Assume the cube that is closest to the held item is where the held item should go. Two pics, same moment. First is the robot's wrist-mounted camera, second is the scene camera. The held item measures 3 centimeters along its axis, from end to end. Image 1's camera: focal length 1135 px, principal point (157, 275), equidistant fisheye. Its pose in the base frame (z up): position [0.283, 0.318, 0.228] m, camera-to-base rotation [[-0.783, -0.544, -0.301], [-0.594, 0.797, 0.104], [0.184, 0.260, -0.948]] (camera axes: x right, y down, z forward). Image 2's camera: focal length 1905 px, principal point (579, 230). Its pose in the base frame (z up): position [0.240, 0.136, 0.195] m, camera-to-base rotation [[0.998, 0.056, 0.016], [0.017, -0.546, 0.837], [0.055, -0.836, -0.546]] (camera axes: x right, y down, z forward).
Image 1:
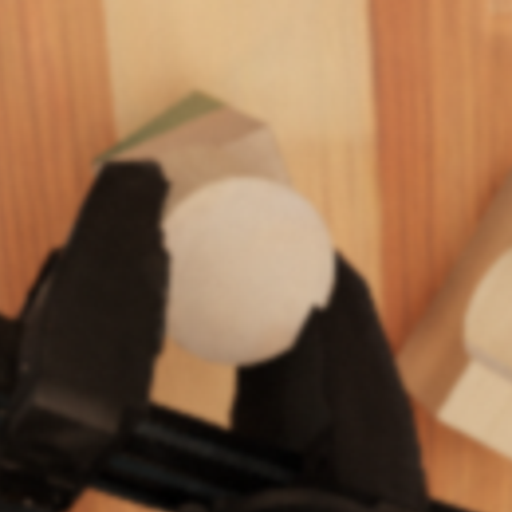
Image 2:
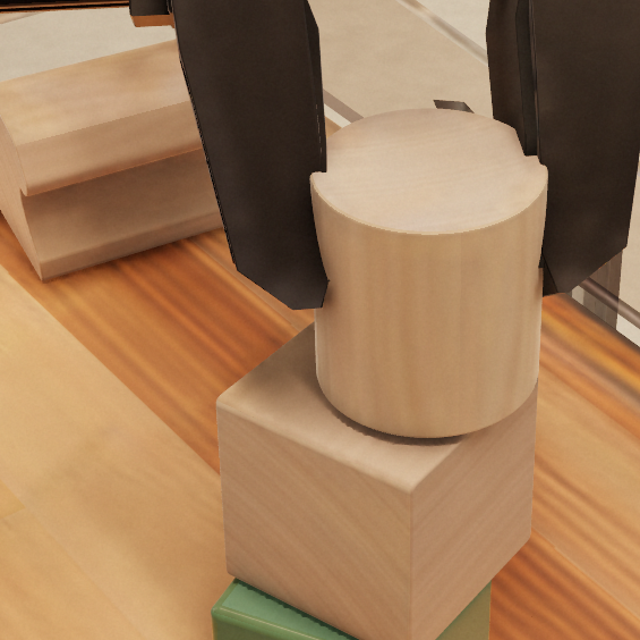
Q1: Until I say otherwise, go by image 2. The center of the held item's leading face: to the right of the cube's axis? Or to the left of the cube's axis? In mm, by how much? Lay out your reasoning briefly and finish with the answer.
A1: Leading end at (428, 368), cube at (380, 381)
Gap along the axis ≈ 1.2 mm
Pushed straight on, it lands at (427, 376)
Its miss has a component of 47.7 px to the right
Scale that way ≈ 7.95 px/mm
Offset = 47.7 / 7.95 = 6.0 mm
Answer: 6.0 mm right

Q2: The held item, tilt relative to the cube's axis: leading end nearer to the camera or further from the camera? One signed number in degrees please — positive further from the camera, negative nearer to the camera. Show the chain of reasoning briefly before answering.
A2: Leading end at (428, 368)
20 mm back along its center line: (428, 236)
If it were straight, that would be at (429, 236)
The difference has a component of 0.7 px nearer to the camera
At about 4.58 px/mm, that's 0.7 / 4.58 = 0.2 mm
Its rear end leans asin(0.2 / 20) = 1° that way, so its leading end points further from the camera
Answer: 1

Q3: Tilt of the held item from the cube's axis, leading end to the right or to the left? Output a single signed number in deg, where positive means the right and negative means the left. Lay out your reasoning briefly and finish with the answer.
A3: Leading end at (428, 368)
20 mm back along its center line: (428, 236)
If it were straight, that would be at (429, 236)
The difference has a component of 1.1 px to the left
At about 8.32 px/mm, that's 1.1 / 8.32 = 0.1 mm
Its rear end leans asin(0.1 / 20) = 0° that way
Answer: 0

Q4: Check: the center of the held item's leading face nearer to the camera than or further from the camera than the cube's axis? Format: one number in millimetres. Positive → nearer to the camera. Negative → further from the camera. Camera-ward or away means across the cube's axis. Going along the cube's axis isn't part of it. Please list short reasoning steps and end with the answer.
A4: Image 2: leading end at (428, 368), cube at (380, 381)
Image 1: leading end at (195, 227), cube at (226, 238)
Let g be the gap along the axis, d the offset away from image 2's camera, and s the offset to the right in image 2
s ≈ 6.0 mm
In image 2 it looks 1.5 mm out along the axis: 0.79 g + 0.61 d - 0.01 s = 1.5
In image 1 it looks 2.3 mm across the axis (down is positive): 0.98 d + 0.21 s = 2.3
Solving: g = 1.2 mm, d = 1.1 mm
Answer: -1.1
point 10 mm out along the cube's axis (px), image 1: (241, 252)
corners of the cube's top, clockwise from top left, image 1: (113, 195), (271, 123), (331, 278), (182, 349)
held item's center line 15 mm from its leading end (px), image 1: (217, 248)
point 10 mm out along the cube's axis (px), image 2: (380, 316)
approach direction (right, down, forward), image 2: [-0.06, 0.84, 0.55]
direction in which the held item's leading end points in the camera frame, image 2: [-0.05, 0.83, 0.55]
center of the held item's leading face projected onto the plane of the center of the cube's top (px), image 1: (194, 226)

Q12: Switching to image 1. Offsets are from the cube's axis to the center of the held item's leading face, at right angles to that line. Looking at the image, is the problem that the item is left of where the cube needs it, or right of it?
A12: It's left of it.

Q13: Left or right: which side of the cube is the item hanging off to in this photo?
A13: left
